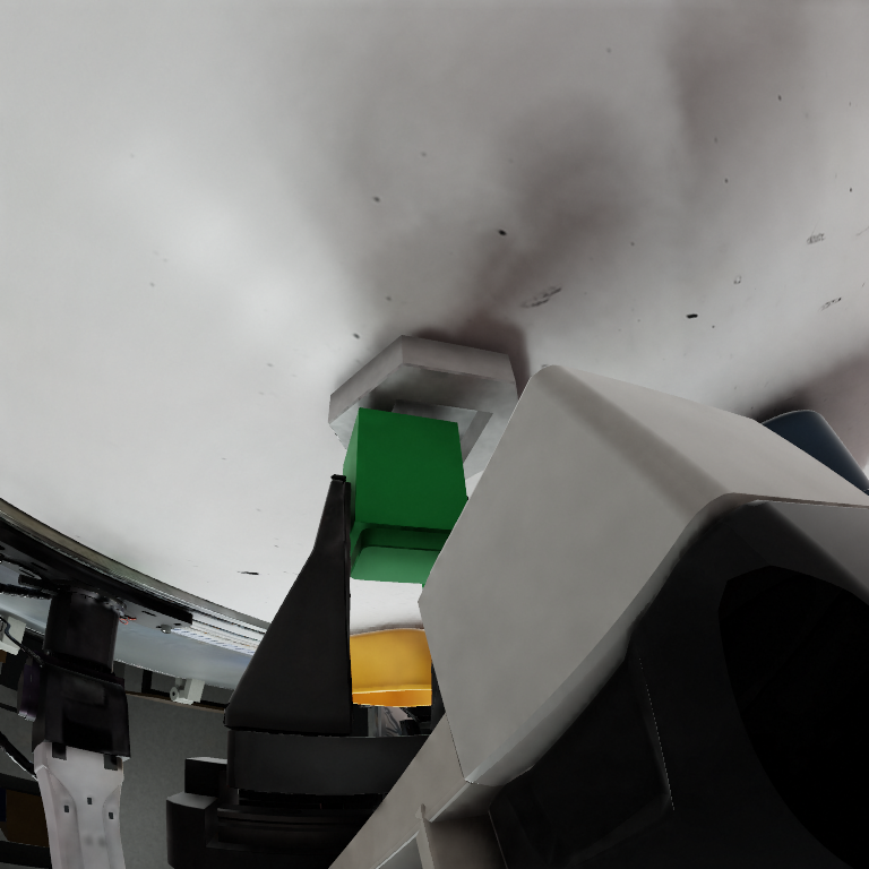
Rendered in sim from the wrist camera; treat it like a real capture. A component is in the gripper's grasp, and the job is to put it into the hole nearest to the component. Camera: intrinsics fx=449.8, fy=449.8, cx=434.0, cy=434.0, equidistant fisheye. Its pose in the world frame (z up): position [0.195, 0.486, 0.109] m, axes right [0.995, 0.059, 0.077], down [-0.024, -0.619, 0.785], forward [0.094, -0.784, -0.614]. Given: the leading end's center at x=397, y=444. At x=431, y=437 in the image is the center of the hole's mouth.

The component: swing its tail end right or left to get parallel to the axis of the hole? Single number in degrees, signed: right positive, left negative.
0
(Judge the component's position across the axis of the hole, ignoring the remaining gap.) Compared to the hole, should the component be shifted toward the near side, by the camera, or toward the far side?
Toward the far side, 4.4 mm.
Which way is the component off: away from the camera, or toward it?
toward
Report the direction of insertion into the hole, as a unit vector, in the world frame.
[0.00, 0.00, -1.00]
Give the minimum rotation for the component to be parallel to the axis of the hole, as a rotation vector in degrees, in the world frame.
[0, 0, 0]
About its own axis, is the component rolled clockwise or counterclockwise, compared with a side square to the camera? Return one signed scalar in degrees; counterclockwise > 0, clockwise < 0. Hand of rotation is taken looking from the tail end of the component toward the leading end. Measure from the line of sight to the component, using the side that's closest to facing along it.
-15
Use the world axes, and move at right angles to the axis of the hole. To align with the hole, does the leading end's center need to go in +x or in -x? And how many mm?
+x, 12.3 mm
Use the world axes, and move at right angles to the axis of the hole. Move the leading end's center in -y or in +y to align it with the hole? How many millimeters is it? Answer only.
-y, 3.6 mm
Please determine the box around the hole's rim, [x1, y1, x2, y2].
[376, 398, 493, 467]
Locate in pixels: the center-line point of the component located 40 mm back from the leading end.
x=400, y=556
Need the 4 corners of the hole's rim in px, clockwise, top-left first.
x=396, y=398, x=493, y=412, x=460, y=467, x=376, y=458
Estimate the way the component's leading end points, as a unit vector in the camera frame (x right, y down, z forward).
[-0.07, -0.79, 0.61]
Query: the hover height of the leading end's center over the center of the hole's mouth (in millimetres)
5.7 mm
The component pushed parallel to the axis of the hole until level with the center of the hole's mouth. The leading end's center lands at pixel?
x=396, y=431
